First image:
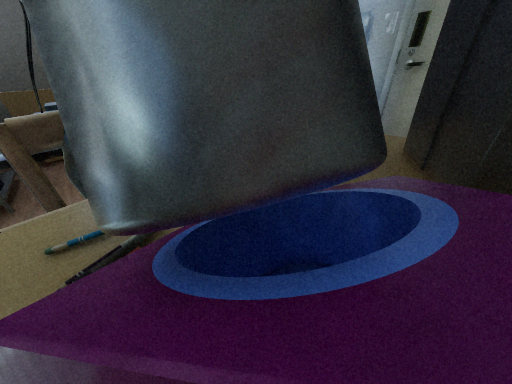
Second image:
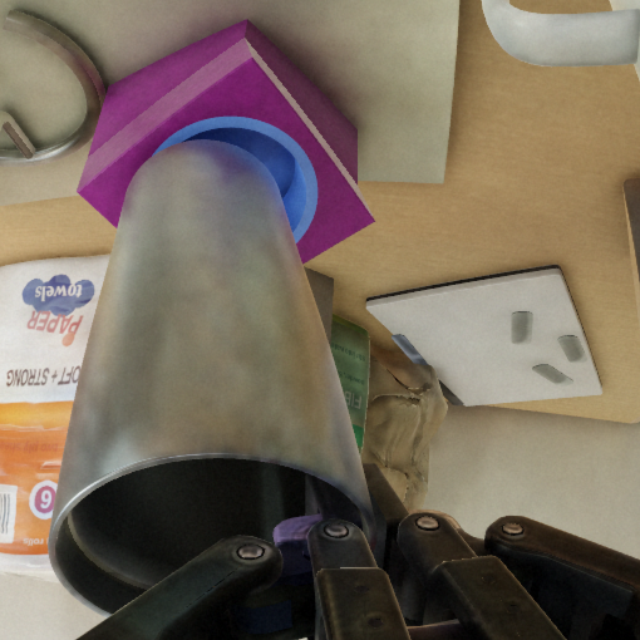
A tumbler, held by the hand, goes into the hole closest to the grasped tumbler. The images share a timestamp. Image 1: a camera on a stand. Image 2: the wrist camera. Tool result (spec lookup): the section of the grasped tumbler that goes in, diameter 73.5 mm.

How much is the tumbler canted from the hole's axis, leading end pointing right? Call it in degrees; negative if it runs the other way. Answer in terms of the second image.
0
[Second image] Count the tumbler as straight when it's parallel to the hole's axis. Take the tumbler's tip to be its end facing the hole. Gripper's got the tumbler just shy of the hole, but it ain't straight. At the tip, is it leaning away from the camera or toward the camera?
Away
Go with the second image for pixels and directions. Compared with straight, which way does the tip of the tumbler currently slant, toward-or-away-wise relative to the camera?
Away from the camera
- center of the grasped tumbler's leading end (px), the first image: (248, 193)
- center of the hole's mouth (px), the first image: (283, 215)
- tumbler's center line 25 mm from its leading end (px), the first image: (228, 114)
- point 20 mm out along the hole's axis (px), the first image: (272, 161)
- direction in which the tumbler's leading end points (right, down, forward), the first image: [0.25, 0.97, 0.07]
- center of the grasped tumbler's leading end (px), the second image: (202, 210)
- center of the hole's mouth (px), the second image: (229, 198)
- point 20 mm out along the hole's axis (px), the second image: (231, 217)
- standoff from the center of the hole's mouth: 11.4 mm
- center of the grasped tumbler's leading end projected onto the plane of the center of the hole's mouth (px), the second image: (202, 200)
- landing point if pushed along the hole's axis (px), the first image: (256, 228)
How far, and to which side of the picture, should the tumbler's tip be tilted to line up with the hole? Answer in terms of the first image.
2° to the left
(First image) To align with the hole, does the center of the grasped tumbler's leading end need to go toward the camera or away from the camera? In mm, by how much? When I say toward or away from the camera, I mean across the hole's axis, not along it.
8.0 mm away
